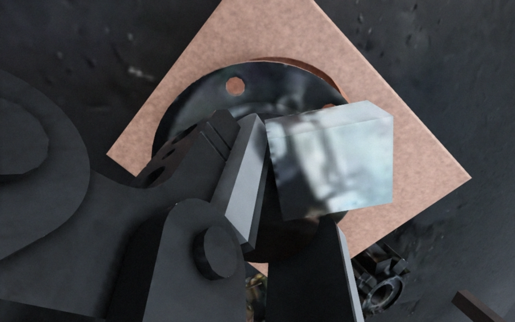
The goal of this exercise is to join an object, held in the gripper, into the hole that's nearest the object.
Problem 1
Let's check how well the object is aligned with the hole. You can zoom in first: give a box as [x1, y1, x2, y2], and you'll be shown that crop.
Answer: [90, 0, 400, 310]
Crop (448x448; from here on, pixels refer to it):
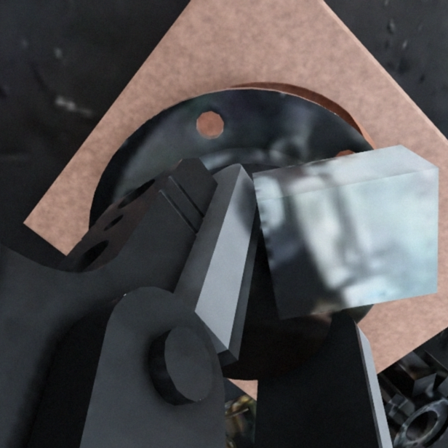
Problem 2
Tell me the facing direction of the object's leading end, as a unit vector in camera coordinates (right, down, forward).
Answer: [-0.03, -0.42, 0.91]
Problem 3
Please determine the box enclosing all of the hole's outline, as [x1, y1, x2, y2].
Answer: [141, 82, 389, 314]
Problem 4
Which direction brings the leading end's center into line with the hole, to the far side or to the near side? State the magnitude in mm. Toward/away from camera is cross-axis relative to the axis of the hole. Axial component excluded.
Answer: Far side, 2.9 mm
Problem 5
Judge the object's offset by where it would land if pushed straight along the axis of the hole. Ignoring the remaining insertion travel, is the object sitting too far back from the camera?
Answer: No.
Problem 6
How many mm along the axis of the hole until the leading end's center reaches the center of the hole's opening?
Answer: 28.6 mm
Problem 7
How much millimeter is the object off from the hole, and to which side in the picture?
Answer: 3.5 mm to the left
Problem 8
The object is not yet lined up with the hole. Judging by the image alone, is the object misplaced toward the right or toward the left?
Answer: Toward the left
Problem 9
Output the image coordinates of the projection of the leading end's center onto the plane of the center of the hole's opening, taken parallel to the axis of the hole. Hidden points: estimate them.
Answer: (251, 201)
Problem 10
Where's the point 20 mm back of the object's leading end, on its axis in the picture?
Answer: (248, 288)
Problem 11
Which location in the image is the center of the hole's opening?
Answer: (262, 212)
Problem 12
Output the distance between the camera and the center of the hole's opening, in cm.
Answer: 12.6 cm
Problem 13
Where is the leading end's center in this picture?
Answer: (245, 242)
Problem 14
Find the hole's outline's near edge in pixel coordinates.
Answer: (279, 82)
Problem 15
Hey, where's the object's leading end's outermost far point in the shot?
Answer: (231, 358)
